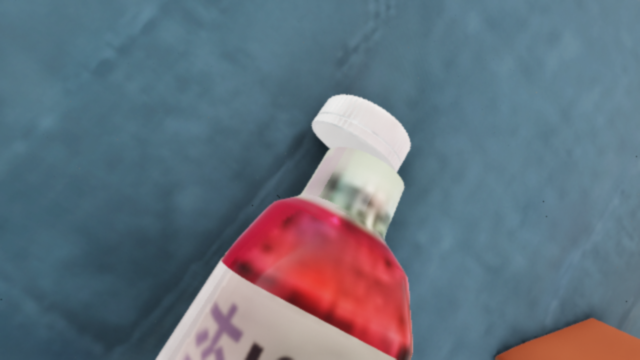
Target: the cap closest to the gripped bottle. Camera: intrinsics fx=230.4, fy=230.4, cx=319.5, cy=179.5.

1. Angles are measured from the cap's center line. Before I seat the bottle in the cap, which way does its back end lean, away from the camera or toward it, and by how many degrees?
Toward the camera, by 10.2 degrees.
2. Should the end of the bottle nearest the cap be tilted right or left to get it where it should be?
right
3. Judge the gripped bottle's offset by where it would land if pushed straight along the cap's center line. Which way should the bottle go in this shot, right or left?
It should go left.
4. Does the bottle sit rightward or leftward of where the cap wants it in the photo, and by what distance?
Rightward, 8.6 mm
